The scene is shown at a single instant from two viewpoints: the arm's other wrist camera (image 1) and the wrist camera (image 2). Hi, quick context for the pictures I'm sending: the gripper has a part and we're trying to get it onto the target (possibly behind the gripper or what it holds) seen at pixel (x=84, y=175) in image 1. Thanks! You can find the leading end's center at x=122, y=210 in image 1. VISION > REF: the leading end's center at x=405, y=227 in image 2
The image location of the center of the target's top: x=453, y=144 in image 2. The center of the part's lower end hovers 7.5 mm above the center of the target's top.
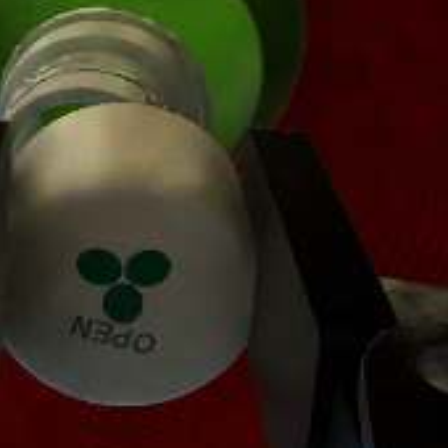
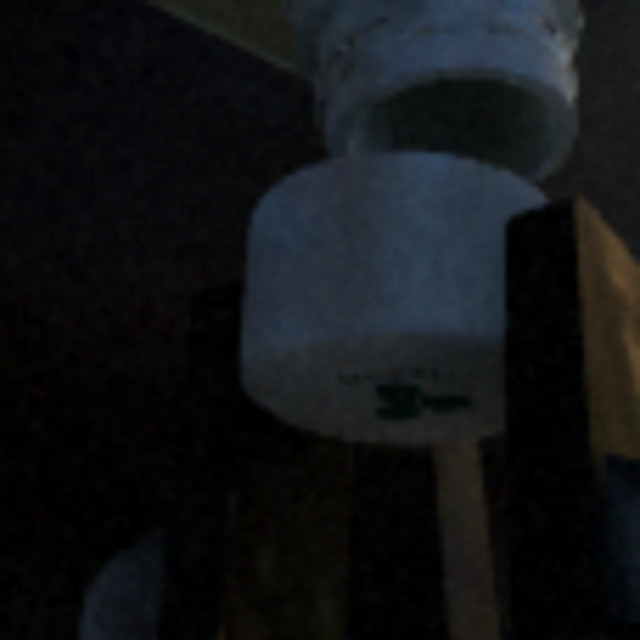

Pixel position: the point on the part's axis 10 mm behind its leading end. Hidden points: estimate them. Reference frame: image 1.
x=123, y=257
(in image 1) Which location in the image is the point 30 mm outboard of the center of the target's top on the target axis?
x=42, y=318
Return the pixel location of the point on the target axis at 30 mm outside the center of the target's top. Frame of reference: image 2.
x=488, y=427
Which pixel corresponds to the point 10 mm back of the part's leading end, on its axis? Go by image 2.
x=404, y=321
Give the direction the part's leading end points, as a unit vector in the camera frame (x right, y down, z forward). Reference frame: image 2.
[0.01, -0.78, 0.62]
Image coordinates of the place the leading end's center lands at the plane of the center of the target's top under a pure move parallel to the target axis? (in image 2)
x=399, y=162
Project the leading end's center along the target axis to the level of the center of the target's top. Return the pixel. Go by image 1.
x=128, y=181
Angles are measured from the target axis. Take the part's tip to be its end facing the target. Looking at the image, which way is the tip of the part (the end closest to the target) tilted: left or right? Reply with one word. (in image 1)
left
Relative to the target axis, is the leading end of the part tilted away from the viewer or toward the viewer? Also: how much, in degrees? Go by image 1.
1° away
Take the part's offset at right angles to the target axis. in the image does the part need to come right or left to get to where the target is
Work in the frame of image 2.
right
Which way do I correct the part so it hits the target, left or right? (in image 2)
right
